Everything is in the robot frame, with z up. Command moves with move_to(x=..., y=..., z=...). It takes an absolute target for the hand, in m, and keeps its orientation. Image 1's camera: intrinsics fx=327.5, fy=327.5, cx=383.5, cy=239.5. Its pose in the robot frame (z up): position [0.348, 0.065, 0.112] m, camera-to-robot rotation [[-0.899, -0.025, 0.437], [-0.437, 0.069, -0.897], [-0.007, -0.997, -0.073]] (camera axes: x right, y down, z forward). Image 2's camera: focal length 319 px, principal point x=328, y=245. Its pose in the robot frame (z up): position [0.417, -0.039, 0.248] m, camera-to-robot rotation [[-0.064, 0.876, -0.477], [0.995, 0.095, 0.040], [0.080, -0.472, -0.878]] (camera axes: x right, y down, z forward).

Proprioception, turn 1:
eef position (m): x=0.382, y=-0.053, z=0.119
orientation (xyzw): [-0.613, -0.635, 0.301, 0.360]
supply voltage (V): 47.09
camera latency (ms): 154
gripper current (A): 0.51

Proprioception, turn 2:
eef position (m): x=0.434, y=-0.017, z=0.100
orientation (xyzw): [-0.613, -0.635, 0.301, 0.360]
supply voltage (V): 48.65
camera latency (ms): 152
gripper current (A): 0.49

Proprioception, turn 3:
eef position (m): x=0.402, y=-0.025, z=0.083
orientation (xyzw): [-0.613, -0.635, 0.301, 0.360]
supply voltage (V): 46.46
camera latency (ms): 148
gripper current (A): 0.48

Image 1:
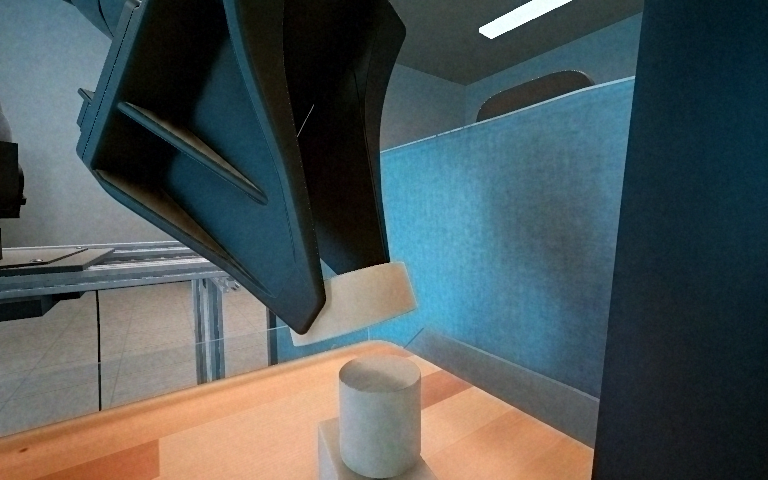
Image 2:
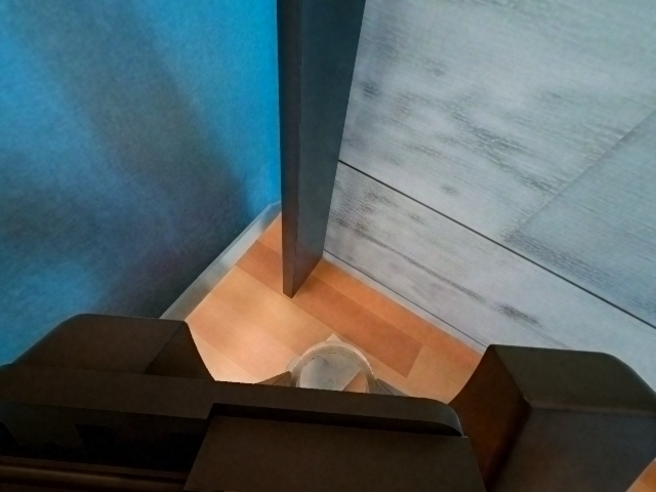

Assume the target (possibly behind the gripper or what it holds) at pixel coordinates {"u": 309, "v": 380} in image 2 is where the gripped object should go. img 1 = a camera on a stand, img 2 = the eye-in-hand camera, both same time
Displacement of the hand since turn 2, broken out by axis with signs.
x=-0.032, y=-0.008, z=-0.017
